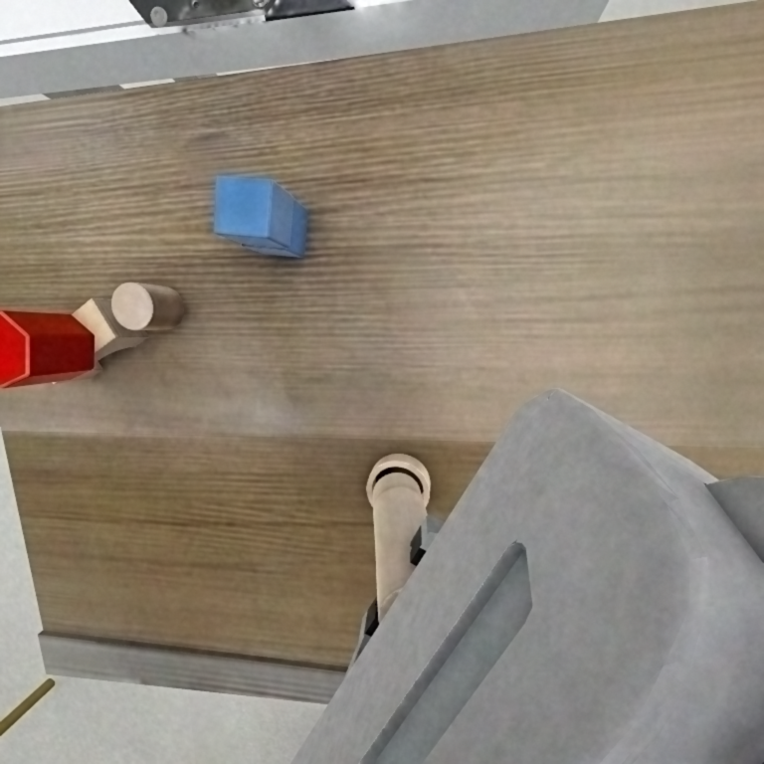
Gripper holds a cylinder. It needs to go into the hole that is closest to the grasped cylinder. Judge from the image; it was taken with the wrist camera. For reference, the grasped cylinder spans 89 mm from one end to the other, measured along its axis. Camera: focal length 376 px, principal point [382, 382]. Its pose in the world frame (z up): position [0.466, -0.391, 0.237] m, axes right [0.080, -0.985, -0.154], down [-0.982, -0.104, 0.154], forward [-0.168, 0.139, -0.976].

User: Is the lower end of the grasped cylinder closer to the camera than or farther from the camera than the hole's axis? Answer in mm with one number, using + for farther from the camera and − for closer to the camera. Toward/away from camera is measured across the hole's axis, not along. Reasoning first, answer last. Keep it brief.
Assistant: Leading end at [396, 494], hole at [397, 491]
Gap along the axis ≈ 7.5 mm
Pushed straight in, it lands at [397, 488]
Its miss has a component of 2.8 px closer to the camera
Scale that way ≈ 1.47 px/mm
Offset = 2.8 / 1.47 = 1.9 mm
So: -1.9
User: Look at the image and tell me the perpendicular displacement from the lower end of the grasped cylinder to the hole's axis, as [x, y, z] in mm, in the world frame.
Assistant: [-1.9, 0.0, 0.0]
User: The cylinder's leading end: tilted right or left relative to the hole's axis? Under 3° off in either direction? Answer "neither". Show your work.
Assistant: Leading end at [396, 494]
50 mm back along its center line: [405, 548]
If it were straight, that would be at [384, 540]
The difference has a component of 22.2 px right
At about 2.09 px/mm, that's 22.2 / 2.09 = 10.6 mm
Its tail end leans asin(10.6 / 50) = 12° that way, so its leading end points left
So: Left
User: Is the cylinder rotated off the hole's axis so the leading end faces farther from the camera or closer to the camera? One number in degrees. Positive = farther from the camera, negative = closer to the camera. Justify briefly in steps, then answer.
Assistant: Leading end at [396, 494]
50 mm back along its center line: [405, 548]
If it were straight, that would be at [384, 540]
The difference has a component of 3.7 px farther from the camera
At about 1.88 px/mm, that's 3.7 / 1.88 = 2.0 mm
Its tail end leans asin(2.0 / 50) = 2° that way, so its leading end points closer to the camera
So: -2
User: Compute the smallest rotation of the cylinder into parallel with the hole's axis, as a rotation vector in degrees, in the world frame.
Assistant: [-12, 4, 0]
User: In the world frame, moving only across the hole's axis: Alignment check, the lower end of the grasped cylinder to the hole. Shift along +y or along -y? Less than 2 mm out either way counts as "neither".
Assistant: neither
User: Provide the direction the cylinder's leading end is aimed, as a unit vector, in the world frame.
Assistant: [0.07, 0.20, -0.98]
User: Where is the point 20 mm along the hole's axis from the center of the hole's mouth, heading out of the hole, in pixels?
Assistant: [393, 506]
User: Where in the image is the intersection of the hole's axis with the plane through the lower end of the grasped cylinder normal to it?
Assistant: [396, 496]
